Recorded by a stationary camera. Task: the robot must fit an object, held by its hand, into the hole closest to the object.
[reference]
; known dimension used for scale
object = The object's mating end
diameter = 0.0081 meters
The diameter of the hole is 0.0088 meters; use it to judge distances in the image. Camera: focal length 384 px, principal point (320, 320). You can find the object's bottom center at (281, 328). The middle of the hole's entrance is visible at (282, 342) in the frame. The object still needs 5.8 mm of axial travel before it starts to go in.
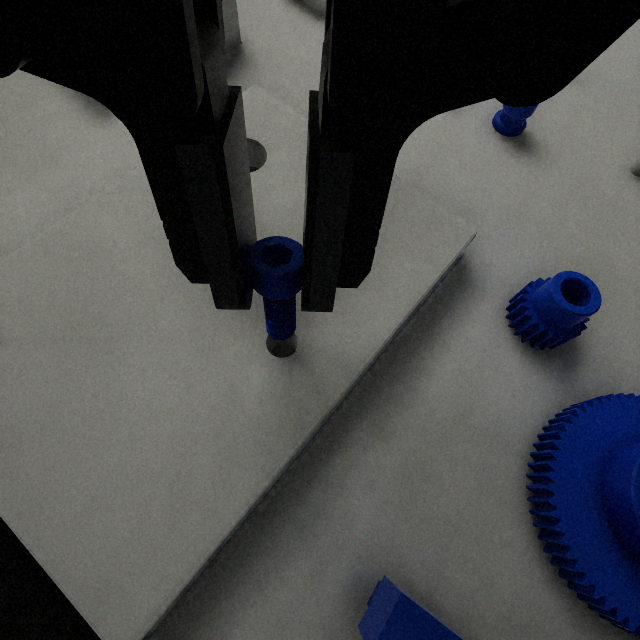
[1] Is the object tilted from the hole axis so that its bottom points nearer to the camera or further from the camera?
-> Nearer

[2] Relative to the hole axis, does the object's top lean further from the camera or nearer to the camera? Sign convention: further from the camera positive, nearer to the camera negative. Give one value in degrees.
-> 13

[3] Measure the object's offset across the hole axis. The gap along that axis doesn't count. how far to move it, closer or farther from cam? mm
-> closer, 2.0 mm

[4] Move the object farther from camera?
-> No
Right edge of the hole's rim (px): (298, 341)
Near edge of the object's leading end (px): (282, 340)
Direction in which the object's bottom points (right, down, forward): [-0.05, 0.59, 0.81]
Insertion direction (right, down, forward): [-0.06, 0.40, 0.92]
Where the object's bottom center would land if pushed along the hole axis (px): (281, 336)
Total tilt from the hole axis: 13°
